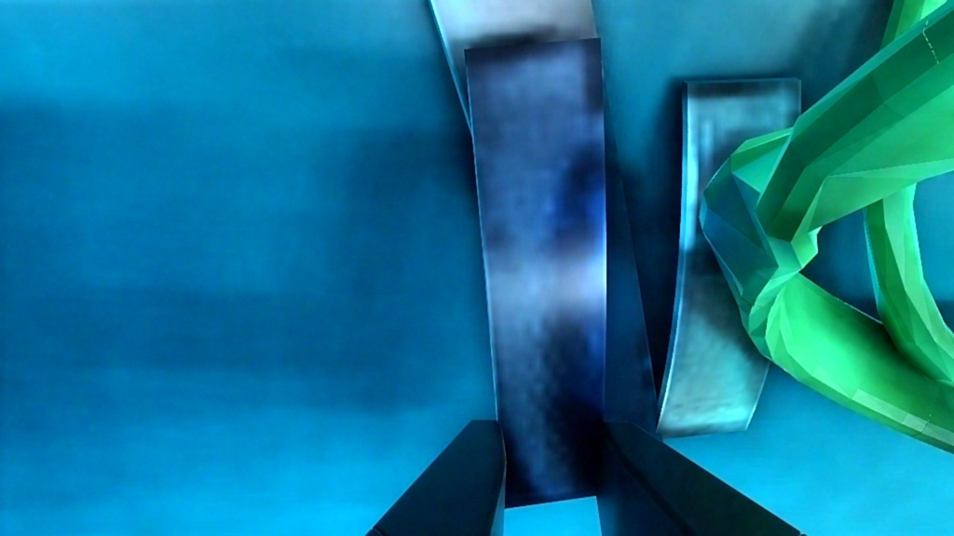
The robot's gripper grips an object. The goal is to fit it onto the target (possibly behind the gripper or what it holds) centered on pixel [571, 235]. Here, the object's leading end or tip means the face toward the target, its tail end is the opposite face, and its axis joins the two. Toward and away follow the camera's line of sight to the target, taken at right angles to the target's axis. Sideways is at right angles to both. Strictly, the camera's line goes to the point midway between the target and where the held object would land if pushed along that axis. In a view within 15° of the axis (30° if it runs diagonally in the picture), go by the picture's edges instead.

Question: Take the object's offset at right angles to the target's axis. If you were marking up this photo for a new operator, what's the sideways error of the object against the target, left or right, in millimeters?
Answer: Left, 7 mm
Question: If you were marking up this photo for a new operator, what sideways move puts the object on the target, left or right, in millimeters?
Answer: Right, 7 mm
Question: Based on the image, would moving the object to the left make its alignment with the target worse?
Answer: Yes
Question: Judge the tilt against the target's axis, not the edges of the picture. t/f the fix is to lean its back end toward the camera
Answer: false
